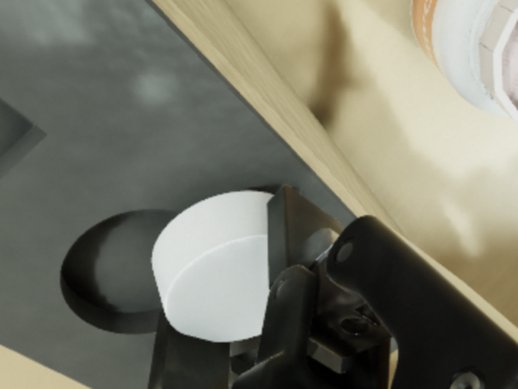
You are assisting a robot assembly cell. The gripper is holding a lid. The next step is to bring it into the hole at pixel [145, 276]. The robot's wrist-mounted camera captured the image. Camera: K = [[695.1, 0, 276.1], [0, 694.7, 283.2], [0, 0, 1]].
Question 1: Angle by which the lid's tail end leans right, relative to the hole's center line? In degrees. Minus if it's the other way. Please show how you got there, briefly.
Leading end at (229, 248)
10 mm back along its center line: (239, 275)
If it were straight, that would be at (238, 271)
The difference has a component of 0.0 px right
At about 3.66 px/mm, that's 0.0 / 3.66 = 0.0 mm
Its tail end leans asin(0.0 / 10) = 0° that way
So: 0
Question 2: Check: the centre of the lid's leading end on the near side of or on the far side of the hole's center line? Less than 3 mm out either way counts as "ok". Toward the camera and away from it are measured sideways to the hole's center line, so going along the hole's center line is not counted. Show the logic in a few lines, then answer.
Leading end at (229, 248), hole at (145, 276)
Gap along the axis ≈ 7.6 mm
Pushed straight in, it lands at (223, 232)
Its miss has a component of 20.0 px to the near side
Scale that way ≈ 2.61 px/mm
Offset = 20.0 / 2.61 = 7.7 mm
So: Near side
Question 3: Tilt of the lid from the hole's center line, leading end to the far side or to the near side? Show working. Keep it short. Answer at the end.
Leading end at (229, 248)
10 mm back along its center line: (239, 275)
If it were straight, that would be at (238, 271)
The difference has a component of 4.1 px to the far side
At about 2.67 px/mm, that's 4.1 / 2.67 = 1.5 mm
Its tail end leans asin(1.5 / 10) = 9° that way, so its leading end points to the near side
So: Near side
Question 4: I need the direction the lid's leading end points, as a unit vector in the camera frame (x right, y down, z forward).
[-0.30, -0.75, 0.59]
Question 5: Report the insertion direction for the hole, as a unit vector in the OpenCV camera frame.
[-0.28, -0.65, 0.70]
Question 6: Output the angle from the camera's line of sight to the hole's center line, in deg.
41°
